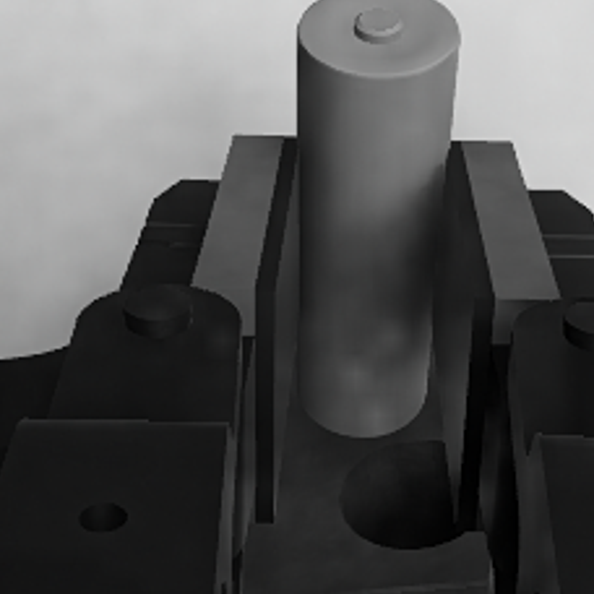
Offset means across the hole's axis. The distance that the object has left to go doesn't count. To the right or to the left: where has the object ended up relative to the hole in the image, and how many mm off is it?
To the left, 4.2 mm
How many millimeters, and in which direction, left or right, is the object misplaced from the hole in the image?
4.2 mm, left
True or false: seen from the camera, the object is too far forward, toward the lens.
False
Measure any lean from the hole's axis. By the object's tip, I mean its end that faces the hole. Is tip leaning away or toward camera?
away
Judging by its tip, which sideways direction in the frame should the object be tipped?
Right
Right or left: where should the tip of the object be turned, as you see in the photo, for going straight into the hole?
right
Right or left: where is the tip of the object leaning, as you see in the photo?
left
